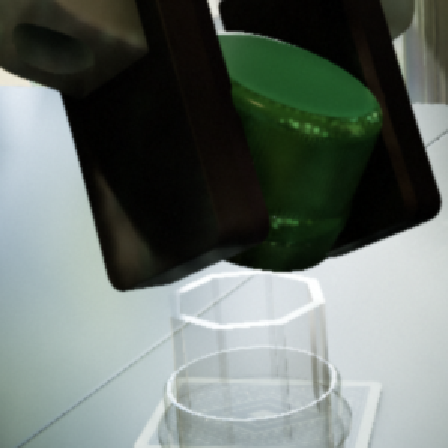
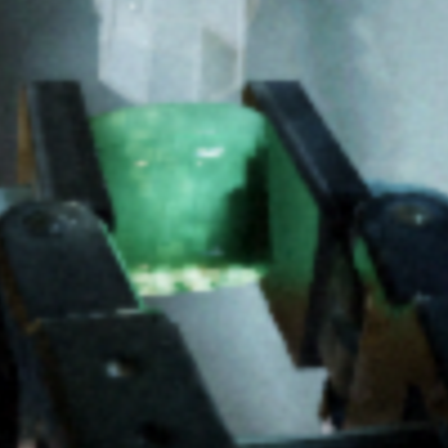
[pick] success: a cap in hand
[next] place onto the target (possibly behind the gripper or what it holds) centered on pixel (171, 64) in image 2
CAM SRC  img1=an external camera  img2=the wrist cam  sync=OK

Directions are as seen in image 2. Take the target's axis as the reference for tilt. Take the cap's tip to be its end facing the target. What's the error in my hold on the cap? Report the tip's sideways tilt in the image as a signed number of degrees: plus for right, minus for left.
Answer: -8°
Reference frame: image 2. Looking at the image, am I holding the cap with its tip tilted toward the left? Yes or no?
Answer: Yes
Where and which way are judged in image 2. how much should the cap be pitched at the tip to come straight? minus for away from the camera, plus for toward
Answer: -24°
